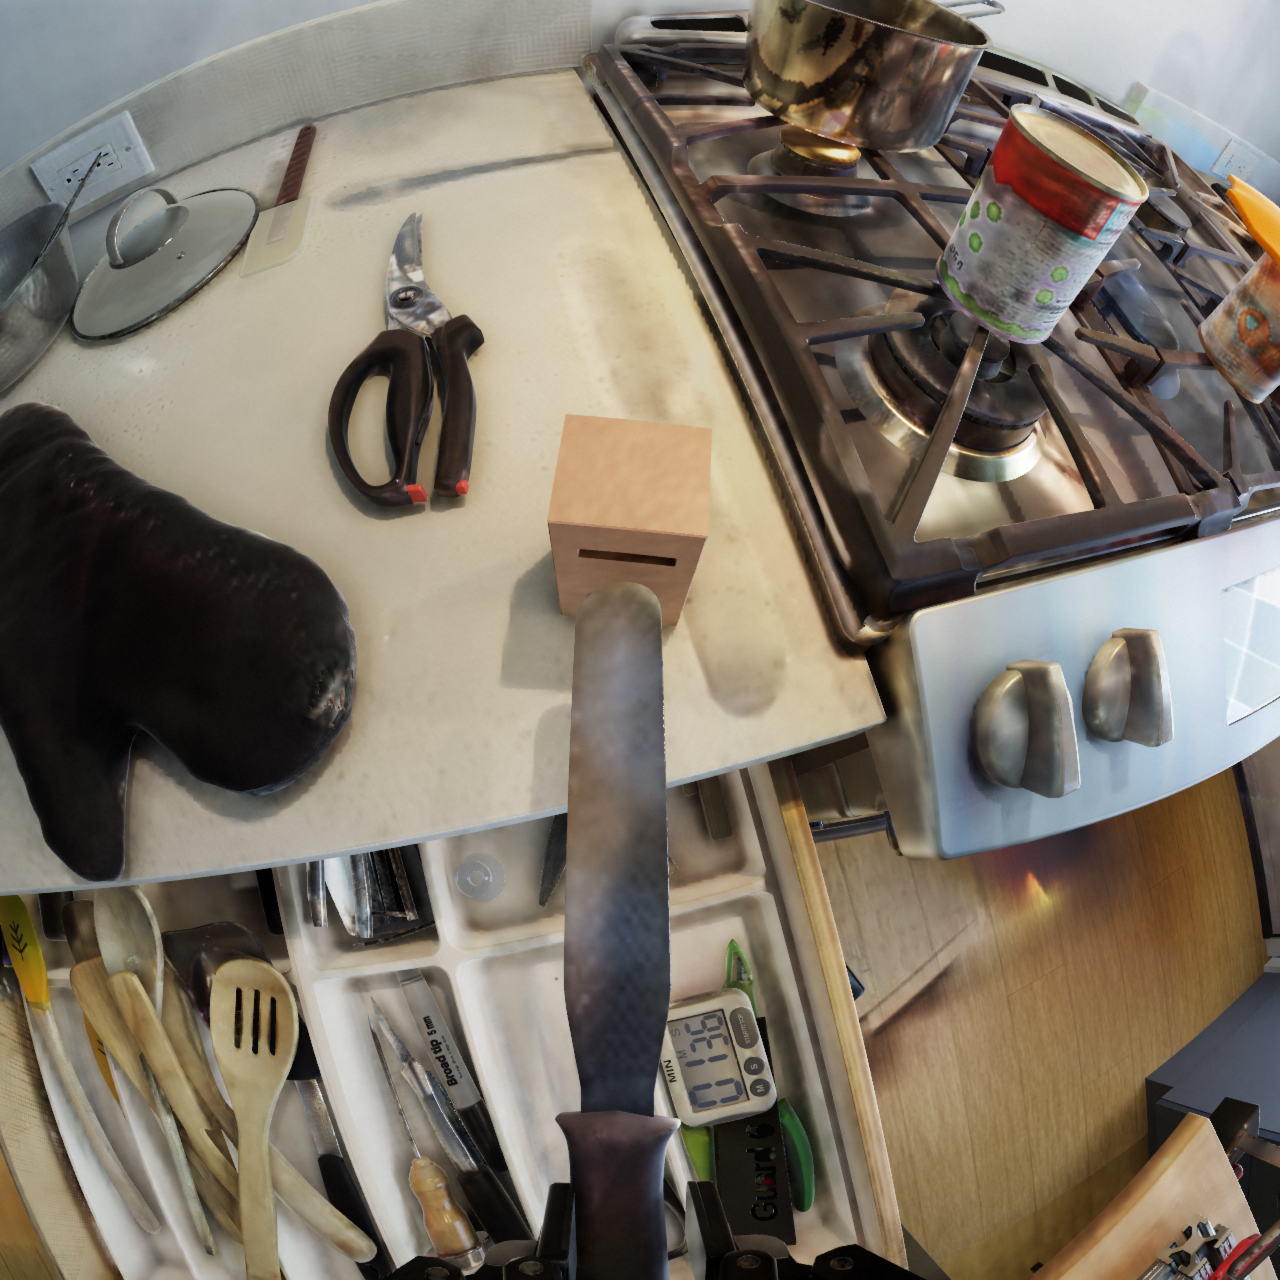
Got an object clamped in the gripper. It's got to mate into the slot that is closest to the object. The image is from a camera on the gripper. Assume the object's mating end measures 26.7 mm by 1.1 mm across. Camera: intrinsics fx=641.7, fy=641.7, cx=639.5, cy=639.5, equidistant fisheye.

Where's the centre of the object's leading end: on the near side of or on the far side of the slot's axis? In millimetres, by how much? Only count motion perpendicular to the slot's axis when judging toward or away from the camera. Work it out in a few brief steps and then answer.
Leading end at [617, 583], slot at [627, 557]
Gap along the axis ≈ 10.5 mm
Pushed straight in, it lands at [620, 553]
Its miss has a component of 3.4 px to the near side
Scale that way ≈ 1.36 px/mm
Offset = 3.4 / 1.36 = 2.5 mm
Answer: near side, 2.5 mm
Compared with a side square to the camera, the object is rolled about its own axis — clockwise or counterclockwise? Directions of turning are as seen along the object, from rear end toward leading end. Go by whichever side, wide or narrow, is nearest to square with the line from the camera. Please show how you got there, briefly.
Across its leading end, its midline runs from [594, 586] to [641, 580]
Square to the camera, that would run from [593, 583] to [641, 583]
So it's rolled about 13° counterclockwise
Answer: counterclockwise
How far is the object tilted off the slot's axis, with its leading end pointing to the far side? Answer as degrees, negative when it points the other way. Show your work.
If it were straight, the object would be seen about 67° from end-on
It's seen about 59° from end-on
Its rear end leans 67 - 59 = 8° to the near side, so its leading end points to the far side
Answer: 8
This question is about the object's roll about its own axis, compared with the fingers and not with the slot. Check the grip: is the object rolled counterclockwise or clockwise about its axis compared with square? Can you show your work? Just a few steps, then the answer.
Across its leading end, its midline runs from [594, 586] to [641, 580]
Square in the fingers, that would run from [593, 583] to [641, 583]
So it's rolled about 13° counterclockwise
Answer: counterclockwise
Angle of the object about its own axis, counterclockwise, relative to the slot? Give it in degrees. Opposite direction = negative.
15
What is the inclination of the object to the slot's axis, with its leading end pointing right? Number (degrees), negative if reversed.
-5
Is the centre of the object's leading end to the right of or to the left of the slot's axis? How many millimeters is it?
left, 2.1 mm
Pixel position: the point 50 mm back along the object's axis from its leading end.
[618, 738]
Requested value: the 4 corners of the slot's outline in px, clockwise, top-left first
[577, 548], [677, 558], [675, 566], [577, 557]
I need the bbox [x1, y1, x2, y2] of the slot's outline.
[577, 548, 677, 566]
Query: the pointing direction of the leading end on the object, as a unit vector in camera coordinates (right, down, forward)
[-0.02, -0.90, 0.43]
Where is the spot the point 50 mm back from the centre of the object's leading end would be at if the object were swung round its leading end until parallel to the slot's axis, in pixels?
[601, 743]
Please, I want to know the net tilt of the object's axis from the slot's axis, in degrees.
9°
